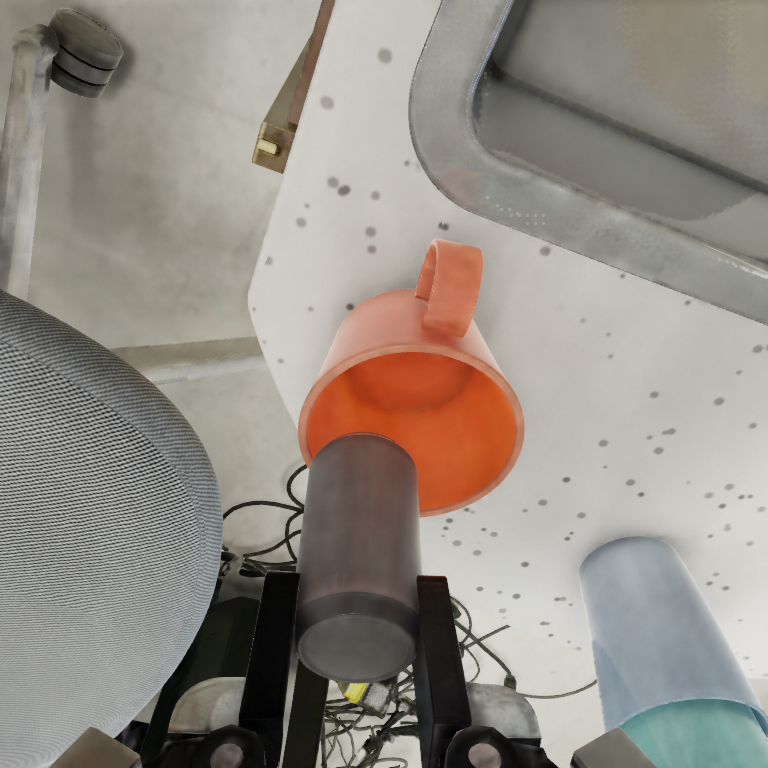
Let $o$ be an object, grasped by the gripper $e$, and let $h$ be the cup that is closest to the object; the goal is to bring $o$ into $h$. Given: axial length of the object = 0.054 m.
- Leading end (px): (363, 466)
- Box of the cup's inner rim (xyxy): [306, 353, 515, 513]
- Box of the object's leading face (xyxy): [316, 429, 411, 500]
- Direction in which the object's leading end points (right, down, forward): [0.00, -0.58, 0.81]
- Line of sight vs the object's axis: 43 deg
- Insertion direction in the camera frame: [0.01, -0.59, 0.81]
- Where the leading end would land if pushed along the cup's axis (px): (363, 461)

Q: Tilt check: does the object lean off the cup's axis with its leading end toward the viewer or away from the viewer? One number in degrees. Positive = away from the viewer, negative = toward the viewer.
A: 0

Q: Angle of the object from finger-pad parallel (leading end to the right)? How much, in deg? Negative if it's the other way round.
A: 1

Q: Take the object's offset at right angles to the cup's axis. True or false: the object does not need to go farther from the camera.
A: True

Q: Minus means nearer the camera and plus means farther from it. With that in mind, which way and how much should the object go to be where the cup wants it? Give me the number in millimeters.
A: -7.5 mm

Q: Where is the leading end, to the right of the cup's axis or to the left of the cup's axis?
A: Left
